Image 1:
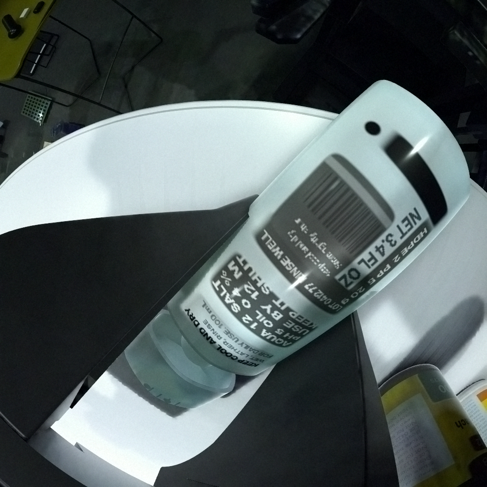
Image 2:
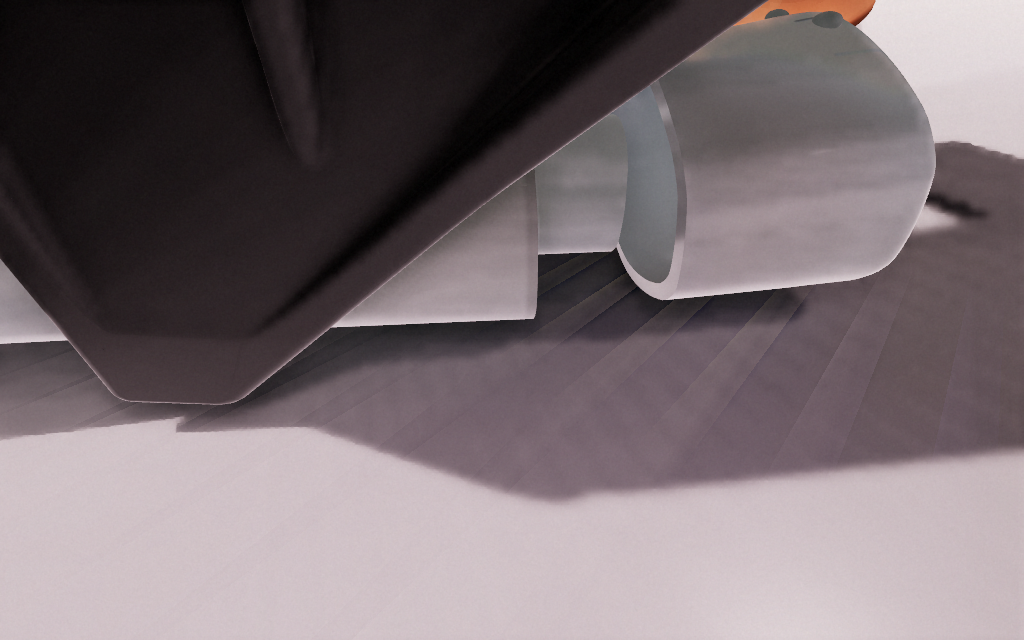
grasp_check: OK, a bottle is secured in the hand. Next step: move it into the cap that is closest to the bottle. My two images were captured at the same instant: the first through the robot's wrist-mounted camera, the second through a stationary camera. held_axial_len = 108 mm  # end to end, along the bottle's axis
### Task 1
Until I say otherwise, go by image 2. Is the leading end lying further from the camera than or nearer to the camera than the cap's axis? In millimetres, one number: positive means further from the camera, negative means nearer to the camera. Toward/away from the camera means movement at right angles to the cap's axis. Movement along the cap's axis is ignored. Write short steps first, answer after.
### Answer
Image 2: leading end at (609, 185), cap at (627, 167)
Image 1: leading end at (199, 346), cap at (193, 352)
Let g be the gap along the axis, d the offset away from image 2's camera, and s the offset downward in image 2
s ≈ 2.1 mm
In image 2 it looks 2.5 mm out along the axis: 0.97 g + 0.24 d = 2.5
In image 1 it looks -0.4 mm across the axis (down is positive): 0.76 d - 0.65 s = -0.4
Solving: g = 2.3 mm, d = 1.3 mm
=> 1.3
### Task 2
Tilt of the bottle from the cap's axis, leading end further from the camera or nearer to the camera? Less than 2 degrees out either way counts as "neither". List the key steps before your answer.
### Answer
If it were straight, the bottle would be seen about 78° from end-on
It's seen about 74° from end-on
Its back end leans 78 - 74 = 4° nearer to the camera, so its leading end points further from the camera
=> Further
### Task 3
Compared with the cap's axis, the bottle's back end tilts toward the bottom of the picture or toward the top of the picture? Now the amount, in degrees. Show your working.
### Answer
Leading end at (609, 185)
10 mm back along its center line: (538, 188)
If it were straight, that would be at (538, 194)
The difference has a component of 6.3 px toward the top of the picture
At about 7.46 px/mm, that's 6.3 / 7.46 = 0.8 mm
Its back end leans asin(0.8 / 10) = 5° that way, so its leading end points toward the bottom of the picture
=> 5 degrees up
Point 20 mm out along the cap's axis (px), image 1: (227, 327)
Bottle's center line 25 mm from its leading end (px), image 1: (239, 316)
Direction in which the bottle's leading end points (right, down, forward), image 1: [-0.65, 0.66, 0.37]
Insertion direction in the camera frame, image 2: [0.99, -0.12, -0.04]
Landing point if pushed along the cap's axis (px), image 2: (625, 183)
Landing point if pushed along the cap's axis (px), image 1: (196, 349)
